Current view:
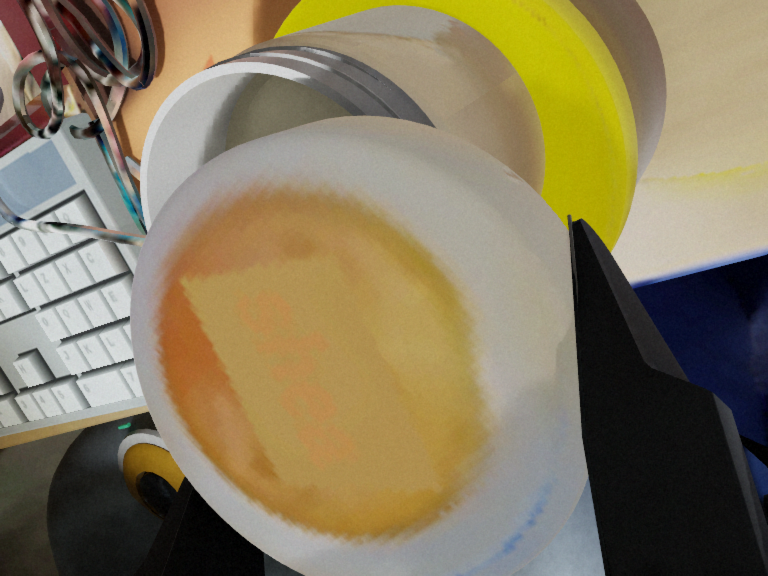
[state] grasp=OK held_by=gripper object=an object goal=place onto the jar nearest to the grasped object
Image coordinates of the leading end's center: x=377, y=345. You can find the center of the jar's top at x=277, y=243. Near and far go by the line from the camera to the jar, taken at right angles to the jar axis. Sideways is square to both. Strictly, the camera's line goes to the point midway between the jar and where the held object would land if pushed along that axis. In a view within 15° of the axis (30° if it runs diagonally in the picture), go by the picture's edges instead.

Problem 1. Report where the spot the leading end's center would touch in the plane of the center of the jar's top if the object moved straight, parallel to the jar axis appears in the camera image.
x=410, y=310
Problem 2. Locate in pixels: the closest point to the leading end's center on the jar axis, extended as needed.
x=237, y=271
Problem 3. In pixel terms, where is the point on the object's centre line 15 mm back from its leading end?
x=333, y=389
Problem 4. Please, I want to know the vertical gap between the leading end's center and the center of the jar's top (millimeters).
11 mm
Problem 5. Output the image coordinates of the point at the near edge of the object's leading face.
x=557, y=213
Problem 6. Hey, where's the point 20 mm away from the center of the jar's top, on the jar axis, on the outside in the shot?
x=203, y=294
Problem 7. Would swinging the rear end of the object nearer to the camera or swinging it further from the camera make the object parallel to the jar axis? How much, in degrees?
Further, 8°
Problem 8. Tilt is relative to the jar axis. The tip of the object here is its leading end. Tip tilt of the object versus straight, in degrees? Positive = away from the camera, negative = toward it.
+8°
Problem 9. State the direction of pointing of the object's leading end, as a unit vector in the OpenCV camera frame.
[0.39, -0.33, 0.86]
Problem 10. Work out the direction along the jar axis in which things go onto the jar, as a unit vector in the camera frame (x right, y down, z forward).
[0.46, -0.44, 0.78]
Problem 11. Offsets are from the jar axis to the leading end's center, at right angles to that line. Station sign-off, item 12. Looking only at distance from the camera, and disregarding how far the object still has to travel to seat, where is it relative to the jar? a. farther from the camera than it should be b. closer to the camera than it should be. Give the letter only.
b
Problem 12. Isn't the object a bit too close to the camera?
Yes
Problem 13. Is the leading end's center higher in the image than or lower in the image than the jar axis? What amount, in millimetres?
Lower, 23 mm
